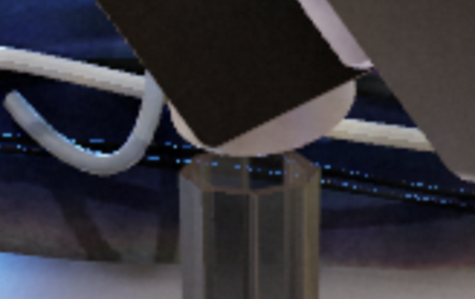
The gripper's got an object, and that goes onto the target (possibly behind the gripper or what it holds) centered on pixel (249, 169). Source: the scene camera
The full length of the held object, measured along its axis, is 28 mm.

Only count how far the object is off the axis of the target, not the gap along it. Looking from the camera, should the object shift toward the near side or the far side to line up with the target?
Near side
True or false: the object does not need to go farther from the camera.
True
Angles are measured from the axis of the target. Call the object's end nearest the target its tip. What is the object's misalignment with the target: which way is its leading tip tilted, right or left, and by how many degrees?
Right, 8.1 degrees
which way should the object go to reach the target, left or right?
left
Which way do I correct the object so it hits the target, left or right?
left
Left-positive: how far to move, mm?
1.3 mm
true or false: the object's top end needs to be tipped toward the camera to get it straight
false
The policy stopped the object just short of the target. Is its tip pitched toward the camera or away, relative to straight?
Its tip is pitched away from the camera.
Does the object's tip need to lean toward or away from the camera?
It needs to lean toward the camera.
